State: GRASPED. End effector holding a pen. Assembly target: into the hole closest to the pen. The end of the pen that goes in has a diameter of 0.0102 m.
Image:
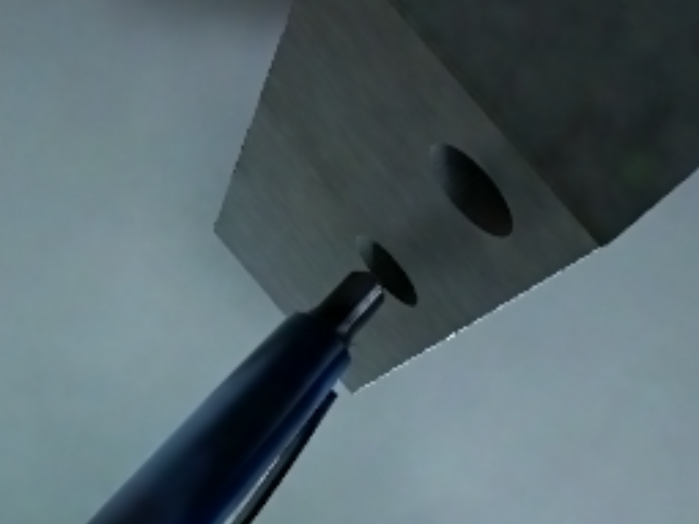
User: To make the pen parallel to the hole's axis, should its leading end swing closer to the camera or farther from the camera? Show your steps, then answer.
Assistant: If it were straight, the pen would be seen about 74° from end-on
It's seen about 66° from end-on
Its rear end leans 74 - 66 = 8° closer to the camera, so its leading end points farther from the camera
So: Closer

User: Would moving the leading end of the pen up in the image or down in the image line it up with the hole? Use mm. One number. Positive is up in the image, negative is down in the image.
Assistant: -0.2

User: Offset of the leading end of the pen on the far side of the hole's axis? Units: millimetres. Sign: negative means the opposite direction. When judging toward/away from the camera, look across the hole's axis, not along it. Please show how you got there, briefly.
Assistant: Leading end at (374, 279), hole at (386, 270)
Gap along the axis ≈ 3.0 mm
Pushed straight in, it lands at (392, 264)
Its miss has a component of 8.6 px closer to the camera
Scale that way ≈ 2.28 px/mm
Offset = 8.6 / 2.28 = 3.8 mm
So: -3.8

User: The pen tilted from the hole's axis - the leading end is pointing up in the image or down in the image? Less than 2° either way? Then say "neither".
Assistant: Up
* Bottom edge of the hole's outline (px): (415, 305)
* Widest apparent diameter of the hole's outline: 91 px
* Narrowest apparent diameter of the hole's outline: 27 px
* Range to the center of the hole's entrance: 18.1 cm
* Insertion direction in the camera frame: [0.77, -0.64, 0.03]
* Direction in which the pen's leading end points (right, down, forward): [0.66, -0.73, 0.18]
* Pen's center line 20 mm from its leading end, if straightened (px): (256, 378)
